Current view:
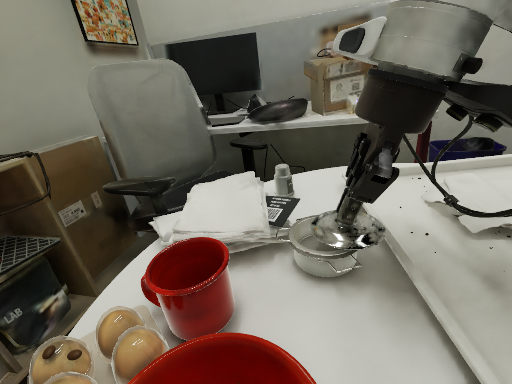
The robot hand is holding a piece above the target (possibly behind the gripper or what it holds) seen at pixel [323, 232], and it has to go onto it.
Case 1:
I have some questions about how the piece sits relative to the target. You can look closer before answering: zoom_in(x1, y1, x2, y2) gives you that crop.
zoom_in(270, 90, 500, 320)
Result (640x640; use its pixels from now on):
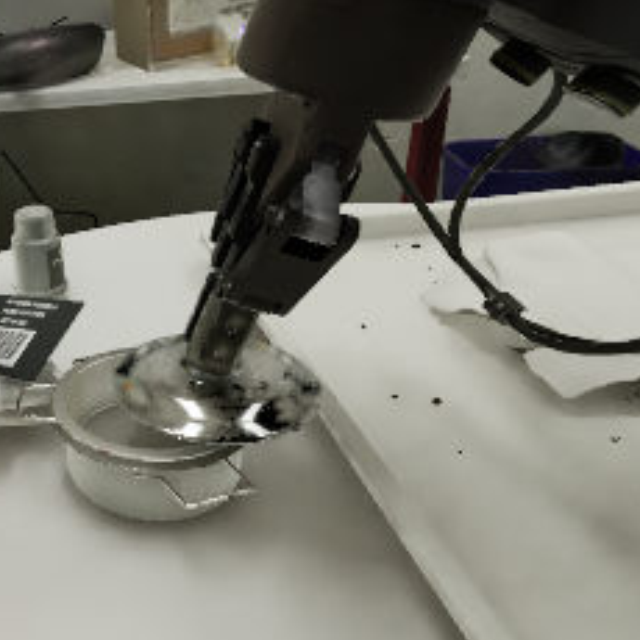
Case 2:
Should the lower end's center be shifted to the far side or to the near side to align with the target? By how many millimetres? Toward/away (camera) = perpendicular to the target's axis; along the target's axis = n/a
Can't tell exactly from this view: somewhere between 1.0 mm to the far side and 11.0 mm to the far side. A closer look or another angle would help.
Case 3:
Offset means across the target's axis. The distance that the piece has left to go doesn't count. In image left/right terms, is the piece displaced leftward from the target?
No
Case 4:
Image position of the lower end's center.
(211, 382)
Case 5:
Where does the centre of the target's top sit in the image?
(150, 395)
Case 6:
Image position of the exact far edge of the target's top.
(153, 345)
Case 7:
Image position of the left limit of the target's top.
(52, 391)
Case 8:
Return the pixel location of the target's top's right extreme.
(256, 400)
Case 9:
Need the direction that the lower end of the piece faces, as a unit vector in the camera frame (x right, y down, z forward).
[0.11, 0.90, 0.41]
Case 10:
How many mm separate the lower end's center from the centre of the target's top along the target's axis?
10.6 mm
